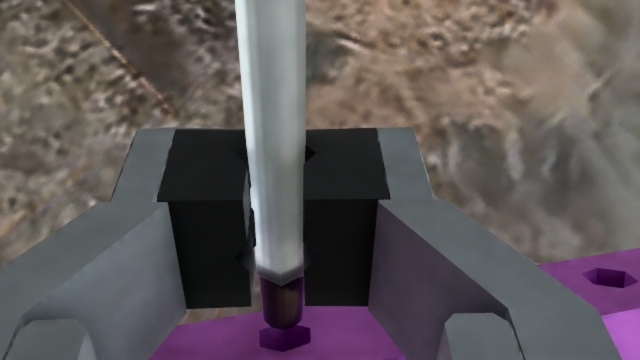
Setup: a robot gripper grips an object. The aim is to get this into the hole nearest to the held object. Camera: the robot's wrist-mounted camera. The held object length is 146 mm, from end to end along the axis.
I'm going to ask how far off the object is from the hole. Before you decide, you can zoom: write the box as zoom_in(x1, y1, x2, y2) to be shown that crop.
zoom_in(160, 120, 400, 360)
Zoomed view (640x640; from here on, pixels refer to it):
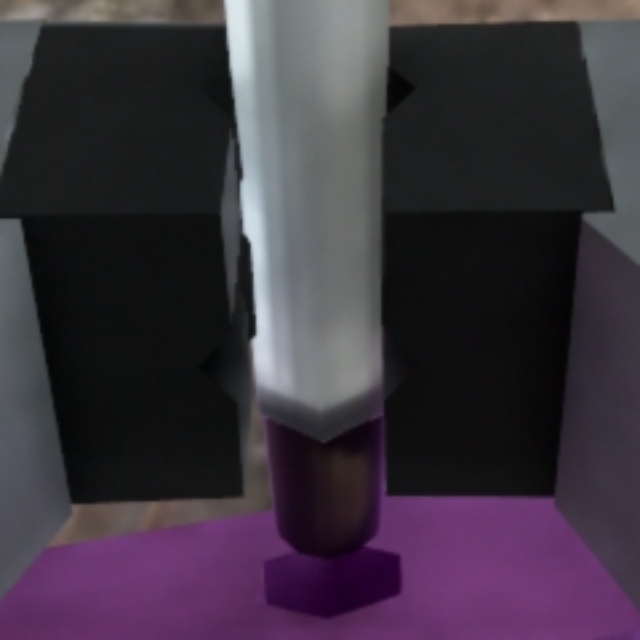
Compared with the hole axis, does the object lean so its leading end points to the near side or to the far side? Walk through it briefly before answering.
If it were straight, the object would be seen about 64° from end-on
It's seen about 37° from end-on
Its tail end leans 64 - 37 = 27° to the near side, so its leading end points to the far side
=> far side
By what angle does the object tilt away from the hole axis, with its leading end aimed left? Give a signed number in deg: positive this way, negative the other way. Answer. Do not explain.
1
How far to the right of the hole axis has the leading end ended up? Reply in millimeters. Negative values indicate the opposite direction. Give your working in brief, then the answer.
Leading end at [328, 523], hole at [330, 577]
Gap along the axis ≈ 3.6 mm
Pushed straight in, it lands at [332, 576]
Its miss has a component of 2.1 px right
Scale that way ≈ 16.03 px/mm
Offset = 2.1 / 16.03 = 0.1 mm
=> 0.1
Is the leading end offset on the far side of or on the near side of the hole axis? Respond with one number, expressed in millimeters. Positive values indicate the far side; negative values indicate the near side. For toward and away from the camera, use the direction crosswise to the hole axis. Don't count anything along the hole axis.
0.1
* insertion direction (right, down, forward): [0.04, 0.97, 0.24]
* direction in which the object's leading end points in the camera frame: [-0.02, 0.76, 0.66]
